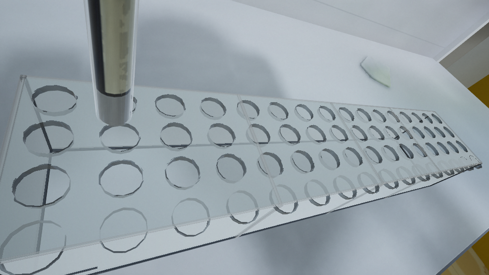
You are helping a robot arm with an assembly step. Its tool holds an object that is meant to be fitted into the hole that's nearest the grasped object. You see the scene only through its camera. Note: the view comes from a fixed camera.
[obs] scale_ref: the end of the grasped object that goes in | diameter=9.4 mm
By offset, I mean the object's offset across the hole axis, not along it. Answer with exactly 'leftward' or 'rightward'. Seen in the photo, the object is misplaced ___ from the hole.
leftward

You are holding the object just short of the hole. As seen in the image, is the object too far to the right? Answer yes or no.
No
